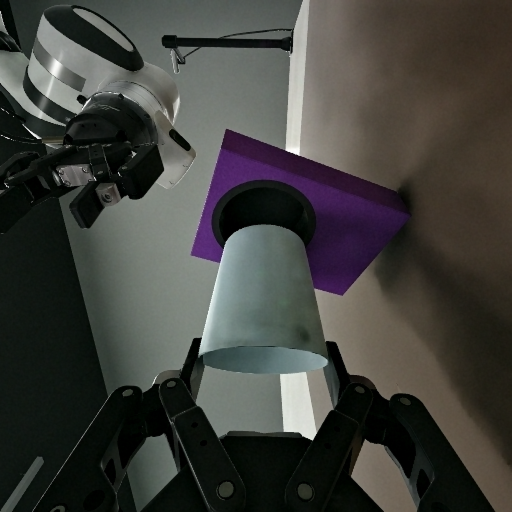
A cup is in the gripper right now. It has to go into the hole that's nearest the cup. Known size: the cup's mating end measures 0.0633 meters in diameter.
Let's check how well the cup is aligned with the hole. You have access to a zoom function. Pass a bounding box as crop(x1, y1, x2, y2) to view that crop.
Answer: crop(190, 140, 460, 410)
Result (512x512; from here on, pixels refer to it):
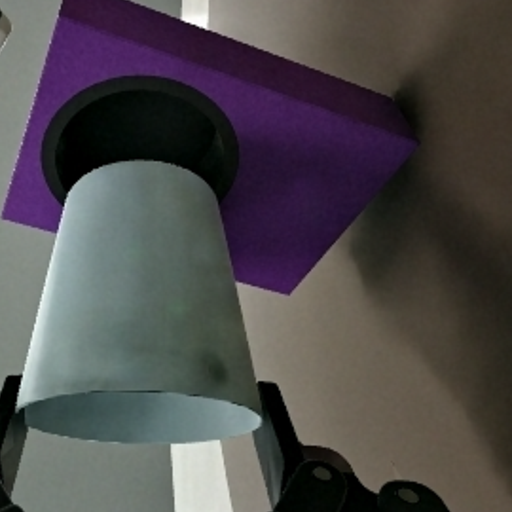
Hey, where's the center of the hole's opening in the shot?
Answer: (139, 165)
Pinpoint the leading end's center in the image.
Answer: (141, 199)
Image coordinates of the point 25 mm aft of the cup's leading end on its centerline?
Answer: (140, 256)
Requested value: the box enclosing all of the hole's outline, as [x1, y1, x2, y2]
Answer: [55, 89, 224, 226]
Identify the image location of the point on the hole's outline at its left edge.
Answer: (55, 165)
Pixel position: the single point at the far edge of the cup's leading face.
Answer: (142, 233)
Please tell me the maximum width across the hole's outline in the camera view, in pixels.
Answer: 169
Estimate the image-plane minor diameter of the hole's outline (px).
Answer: 136
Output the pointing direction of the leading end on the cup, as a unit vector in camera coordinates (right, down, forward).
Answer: [0.03, -0.85, 0.52]
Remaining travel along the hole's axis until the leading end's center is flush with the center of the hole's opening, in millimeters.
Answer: 6.8 mm
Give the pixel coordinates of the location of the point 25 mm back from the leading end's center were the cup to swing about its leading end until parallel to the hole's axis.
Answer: (142, 244)
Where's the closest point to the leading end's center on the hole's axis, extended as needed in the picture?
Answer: (139, 176)
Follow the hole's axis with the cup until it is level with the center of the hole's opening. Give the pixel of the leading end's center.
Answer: (141, 188)
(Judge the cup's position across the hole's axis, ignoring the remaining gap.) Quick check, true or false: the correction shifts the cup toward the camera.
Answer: True
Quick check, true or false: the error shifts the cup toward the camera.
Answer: False
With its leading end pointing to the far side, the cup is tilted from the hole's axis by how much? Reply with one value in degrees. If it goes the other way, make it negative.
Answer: -16
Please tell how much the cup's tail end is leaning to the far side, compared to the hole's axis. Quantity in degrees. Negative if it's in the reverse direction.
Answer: 16
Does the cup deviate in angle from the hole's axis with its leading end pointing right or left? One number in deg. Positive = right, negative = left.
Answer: 1
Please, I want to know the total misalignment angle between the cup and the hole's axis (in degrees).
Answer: 17
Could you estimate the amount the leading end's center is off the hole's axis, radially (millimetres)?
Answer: 11.3
